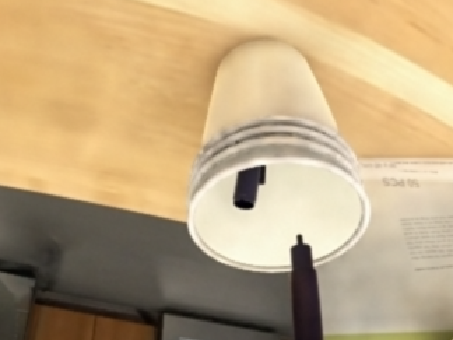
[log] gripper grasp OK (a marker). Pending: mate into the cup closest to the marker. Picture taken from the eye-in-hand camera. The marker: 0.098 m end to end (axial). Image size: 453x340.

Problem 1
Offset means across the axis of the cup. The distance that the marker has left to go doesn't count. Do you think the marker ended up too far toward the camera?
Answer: No

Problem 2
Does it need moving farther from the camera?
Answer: No.

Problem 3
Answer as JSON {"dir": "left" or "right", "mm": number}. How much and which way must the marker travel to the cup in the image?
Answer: {"dir": "left", "mm": 8.1}

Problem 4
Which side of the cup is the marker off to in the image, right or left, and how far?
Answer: Right, 8.1 mm

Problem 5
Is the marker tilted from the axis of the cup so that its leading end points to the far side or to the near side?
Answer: Near side

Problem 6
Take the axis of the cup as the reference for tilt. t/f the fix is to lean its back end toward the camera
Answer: true

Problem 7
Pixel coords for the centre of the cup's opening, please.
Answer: [279, 224]

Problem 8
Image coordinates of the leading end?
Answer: [299, 234]

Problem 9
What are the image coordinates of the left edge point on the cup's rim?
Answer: [195, 234]

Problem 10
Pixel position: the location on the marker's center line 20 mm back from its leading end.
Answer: [303, 275]

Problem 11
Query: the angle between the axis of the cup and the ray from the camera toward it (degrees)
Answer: 52

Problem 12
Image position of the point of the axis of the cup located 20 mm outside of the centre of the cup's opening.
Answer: [283, 263]

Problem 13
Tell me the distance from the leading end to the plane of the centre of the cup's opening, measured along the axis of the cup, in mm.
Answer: 3.4

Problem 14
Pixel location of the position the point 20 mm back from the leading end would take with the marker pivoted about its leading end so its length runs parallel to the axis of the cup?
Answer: [303, 273]

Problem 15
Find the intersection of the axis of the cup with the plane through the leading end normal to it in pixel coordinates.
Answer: [280, 230]

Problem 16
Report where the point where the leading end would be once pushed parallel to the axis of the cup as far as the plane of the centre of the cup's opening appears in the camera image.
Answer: [298, 228]
